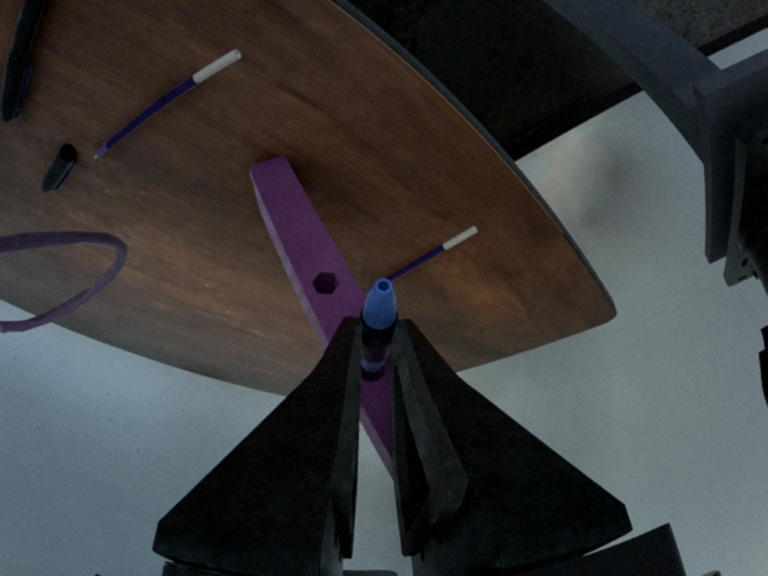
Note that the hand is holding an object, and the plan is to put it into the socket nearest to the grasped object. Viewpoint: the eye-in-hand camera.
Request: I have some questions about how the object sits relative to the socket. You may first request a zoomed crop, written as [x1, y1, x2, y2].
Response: [310, 290, 410, 390]
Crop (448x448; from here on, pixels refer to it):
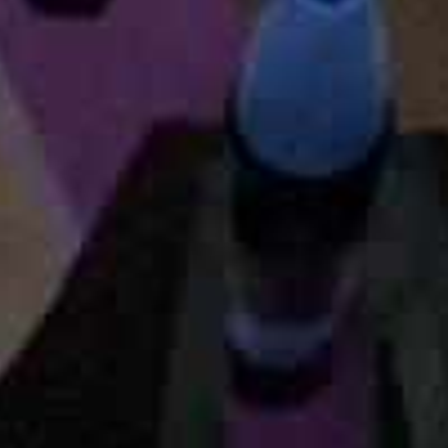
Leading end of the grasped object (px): (278, 318)
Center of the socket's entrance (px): (272, 341)
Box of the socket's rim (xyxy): [201, 275, 343, 410]
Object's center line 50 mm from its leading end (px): (324, 18)
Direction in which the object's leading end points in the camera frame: [-0.08, 0.51, 0.86]
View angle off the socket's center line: 17.8°
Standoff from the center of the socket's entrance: 0.0004 m
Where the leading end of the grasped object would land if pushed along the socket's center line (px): (278, 319)
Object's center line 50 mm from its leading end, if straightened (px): (317, 25)
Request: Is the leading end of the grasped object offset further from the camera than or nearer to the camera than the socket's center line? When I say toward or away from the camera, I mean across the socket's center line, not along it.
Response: Further
